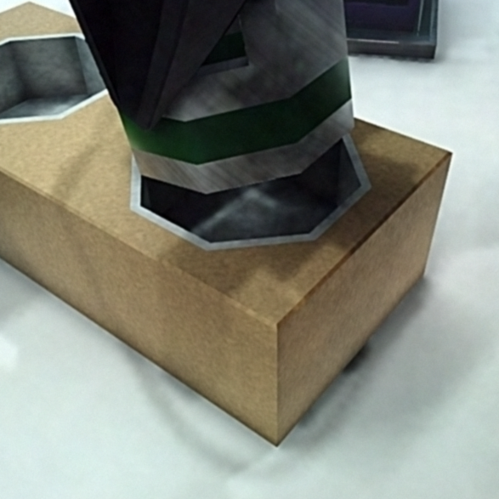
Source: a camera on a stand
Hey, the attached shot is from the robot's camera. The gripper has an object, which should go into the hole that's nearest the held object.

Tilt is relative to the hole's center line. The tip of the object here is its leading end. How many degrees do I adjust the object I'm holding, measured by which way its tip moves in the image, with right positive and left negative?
-9.1°

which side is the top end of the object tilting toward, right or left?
left

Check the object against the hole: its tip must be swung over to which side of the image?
Left

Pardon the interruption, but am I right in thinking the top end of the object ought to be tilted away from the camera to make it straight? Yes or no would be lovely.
No

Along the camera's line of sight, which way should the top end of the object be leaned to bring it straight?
Toward the camera

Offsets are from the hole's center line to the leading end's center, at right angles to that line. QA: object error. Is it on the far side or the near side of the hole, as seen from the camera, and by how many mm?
Far side, 2.6 mm

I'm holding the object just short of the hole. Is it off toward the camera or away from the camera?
It's off away from the camera.
